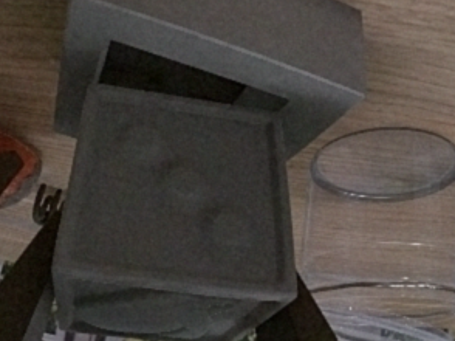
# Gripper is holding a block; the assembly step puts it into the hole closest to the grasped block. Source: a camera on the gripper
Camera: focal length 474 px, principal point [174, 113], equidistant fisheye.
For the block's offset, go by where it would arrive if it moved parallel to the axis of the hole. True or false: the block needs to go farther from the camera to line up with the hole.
False

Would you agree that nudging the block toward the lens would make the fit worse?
No

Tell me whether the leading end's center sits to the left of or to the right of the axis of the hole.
right

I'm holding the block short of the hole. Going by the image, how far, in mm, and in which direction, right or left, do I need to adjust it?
1.4 mm, left

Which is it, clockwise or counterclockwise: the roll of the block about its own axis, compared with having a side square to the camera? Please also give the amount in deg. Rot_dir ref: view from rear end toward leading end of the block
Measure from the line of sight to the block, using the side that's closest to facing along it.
clockwise, 8 degrees

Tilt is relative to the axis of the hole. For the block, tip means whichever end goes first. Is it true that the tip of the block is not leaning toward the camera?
Yes

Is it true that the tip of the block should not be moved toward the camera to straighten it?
No

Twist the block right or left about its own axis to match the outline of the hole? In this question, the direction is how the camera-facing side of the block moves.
right

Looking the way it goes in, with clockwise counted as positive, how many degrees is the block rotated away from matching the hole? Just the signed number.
-6

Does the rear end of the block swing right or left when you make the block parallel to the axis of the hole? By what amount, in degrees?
left, 7 degrees

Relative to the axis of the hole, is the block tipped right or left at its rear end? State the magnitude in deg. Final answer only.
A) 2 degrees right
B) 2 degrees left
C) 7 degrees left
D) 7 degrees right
D
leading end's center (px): [169, 152]
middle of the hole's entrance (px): [173, 115]
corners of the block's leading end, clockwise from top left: [88, 79], [281, 110], [228, 203], [81, 183]
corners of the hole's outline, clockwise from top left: [104, 37], [290, 100], [222, 170], [82, 127]
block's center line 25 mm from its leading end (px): [165, 222]
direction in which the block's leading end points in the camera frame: [0.04, -0.76, 0.65]
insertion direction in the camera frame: [0.19, -0.84, 0.52]
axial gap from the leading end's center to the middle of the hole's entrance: 12.1 mm
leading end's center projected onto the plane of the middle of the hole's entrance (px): [176, 120]
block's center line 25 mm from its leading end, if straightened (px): [153, 225]
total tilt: 12 degrees
